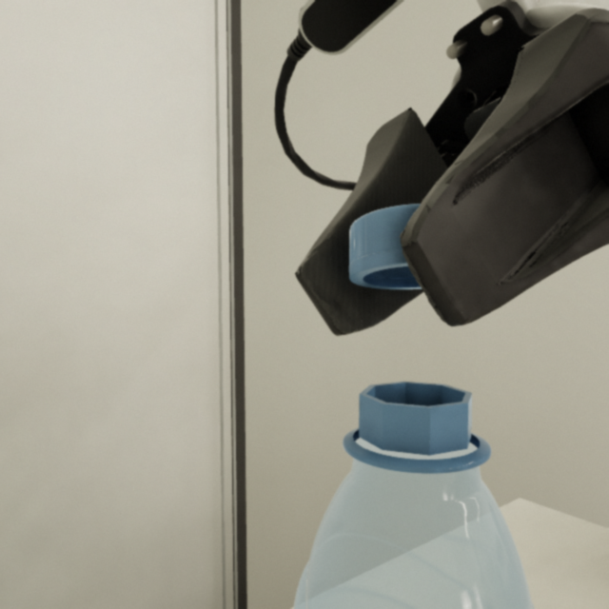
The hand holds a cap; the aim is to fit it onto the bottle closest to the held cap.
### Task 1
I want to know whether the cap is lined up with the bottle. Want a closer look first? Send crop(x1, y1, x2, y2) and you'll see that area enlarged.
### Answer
crop(320, 200, 550, 430)
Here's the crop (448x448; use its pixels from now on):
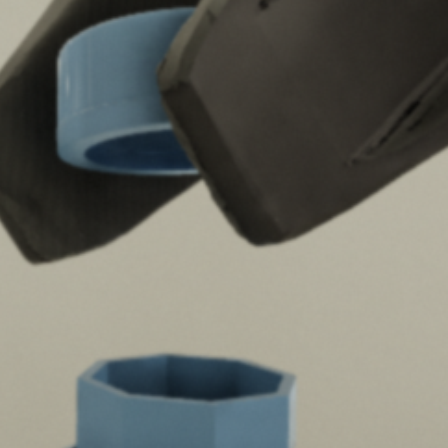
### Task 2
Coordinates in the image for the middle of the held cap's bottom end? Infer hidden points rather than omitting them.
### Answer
(187, 150)
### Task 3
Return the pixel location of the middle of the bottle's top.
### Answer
(186, 376)
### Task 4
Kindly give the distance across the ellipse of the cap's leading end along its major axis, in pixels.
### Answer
265 px
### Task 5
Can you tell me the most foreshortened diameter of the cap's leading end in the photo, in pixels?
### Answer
53 px
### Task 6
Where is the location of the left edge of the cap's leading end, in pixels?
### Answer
(58, 157)
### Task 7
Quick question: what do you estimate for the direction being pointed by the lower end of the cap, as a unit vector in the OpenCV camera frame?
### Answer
[0.01, 0.99, -0.16]
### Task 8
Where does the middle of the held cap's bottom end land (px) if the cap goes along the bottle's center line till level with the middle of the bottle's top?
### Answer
(184, 361)
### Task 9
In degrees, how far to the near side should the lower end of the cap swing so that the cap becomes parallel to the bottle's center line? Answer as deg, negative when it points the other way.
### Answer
-14
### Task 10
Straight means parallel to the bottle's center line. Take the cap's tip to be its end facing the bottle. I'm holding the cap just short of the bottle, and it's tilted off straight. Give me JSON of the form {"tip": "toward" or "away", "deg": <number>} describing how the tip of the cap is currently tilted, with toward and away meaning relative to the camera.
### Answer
{"tip": "toward", "deg": 14}
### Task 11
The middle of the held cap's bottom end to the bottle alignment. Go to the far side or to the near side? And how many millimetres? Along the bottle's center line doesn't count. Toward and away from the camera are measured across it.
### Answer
Near side, 7.8 mm
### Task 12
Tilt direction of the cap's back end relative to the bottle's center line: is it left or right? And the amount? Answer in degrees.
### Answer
Left, 3°
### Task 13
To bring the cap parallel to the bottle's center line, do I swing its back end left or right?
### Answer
Right
